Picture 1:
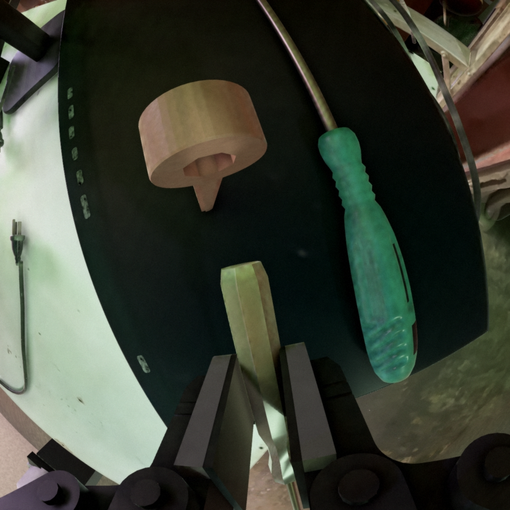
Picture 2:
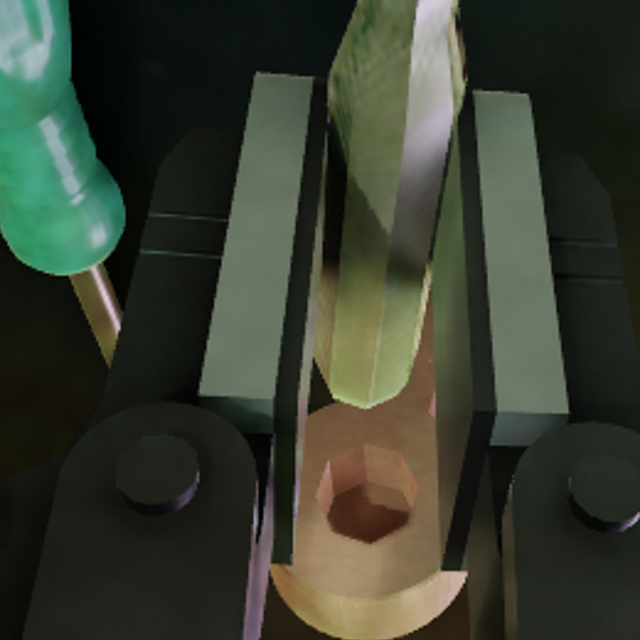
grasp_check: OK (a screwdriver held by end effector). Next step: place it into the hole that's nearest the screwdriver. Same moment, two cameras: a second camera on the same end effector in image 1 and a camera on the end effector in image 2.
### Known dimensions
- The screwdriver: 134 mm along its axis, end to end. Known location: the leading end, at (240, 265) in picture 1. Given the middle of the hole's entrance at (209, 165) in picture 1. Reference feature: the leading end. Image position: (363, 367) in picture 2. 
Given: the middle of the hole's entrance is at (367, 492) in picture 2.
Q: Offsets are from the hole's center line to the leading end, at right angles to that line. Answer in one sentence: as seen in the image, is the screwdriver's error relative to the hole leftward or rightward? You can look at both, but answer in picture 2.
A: Its error is rightward.
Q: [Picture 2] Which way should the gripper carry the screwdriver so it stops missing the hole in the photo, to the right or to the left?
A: It should carry it to the left.
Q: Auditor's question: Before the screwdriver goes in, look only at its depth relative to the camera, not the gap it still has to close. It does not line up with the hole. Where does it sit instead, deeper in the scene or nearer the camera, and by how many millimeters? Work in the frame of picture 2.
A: Deeper in the scene, 4 mm
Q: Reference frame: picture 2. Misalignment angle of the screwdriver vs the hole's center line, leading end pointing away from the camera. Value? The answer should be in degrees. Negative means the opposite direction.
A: 2
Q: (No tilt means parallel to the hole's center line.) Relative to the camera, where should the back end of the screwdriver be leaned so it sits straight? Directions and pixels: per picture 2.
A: Away from the camera
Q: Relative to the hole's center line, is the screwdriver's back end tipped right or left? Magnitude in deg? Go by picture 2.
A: right, 5 degrees
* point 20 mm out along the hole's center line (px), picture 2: (360, 414)
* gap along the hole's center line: 24 mm
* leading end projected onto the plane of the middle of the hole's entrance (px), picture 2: (370, 466)
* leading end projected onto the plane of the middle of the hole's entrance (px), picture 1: (211, 169)
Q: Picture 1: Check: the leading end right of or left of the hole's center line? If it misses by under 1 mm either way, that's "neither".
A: neither
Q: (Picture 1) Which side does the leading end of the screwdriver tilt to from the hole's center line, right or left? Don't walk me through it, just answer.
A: right
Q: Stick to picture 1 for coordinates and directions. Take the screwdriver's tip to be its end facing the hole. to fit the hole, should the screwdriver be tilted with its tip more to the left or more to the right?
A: left
